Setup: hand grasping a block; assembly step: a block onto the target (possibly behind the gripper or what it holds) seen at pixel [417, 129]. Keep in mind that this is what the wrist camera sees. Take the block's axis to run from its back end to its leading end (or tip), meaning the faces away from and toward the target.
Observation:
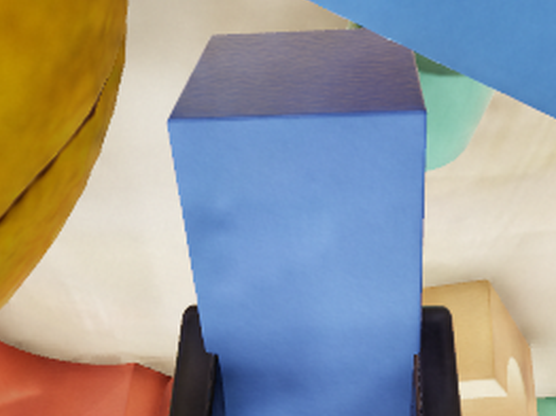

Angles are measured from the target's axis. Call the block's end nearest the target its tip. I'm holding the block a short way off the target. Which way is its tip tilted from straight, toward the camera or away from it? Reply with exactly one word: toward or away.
away

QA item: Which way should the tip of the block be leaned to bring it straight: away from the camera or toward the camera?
The tip should be leaned 27° toward the camera.

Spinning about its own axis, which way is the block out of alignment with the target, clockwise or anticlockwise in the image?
It's out anticlockwise.

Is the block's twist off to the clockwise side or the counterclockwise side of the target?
counterclockwise

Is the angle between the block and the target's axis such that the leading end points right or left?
left

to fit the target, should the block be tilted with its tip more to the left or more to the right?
right

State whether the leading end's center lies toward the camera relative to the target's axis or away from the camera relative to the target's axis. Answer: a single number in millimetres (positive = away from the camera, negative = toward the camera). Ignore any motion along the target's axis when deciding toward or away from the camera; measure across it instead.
-2.2
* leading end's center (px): (319, 204)
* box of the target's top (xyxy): [380, 76, 464, 173]
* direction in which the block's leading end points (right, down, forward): [0.04, -0.53, 0.85]
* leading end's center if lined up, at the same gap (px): (419, 212)
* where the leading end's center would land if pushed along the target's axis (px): (324, 121)
